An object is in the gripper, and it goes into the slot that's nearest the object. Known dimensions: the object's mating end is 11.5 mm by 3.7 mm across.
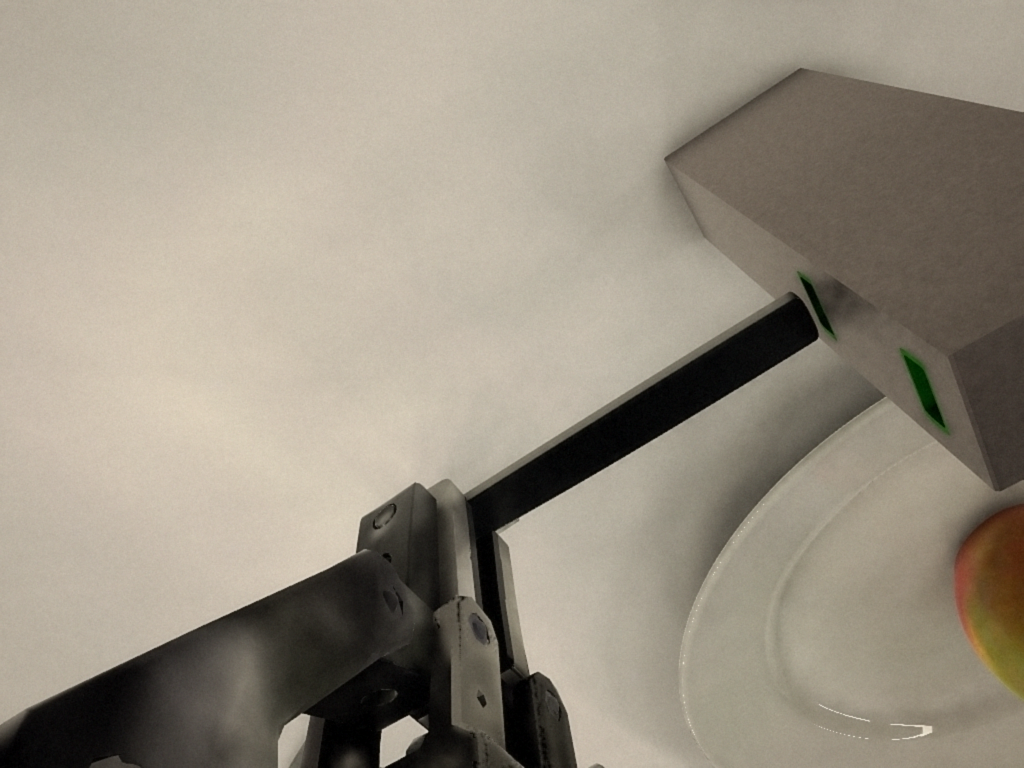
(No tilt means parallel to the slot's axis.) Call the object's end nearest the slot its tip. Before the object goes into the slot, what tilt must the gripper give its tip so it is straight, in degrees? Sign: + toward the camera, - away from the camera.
-2°
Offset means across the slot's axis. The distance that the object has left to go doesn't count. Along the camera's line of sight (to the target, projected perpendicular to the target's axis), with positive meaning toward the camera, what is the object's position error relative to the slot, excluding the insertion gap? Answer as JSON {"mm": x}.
{"mm": 1.6}
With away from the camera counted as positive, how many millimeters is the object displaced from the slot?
-1.6 mm
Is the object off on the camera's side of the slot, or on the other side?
the camera's side
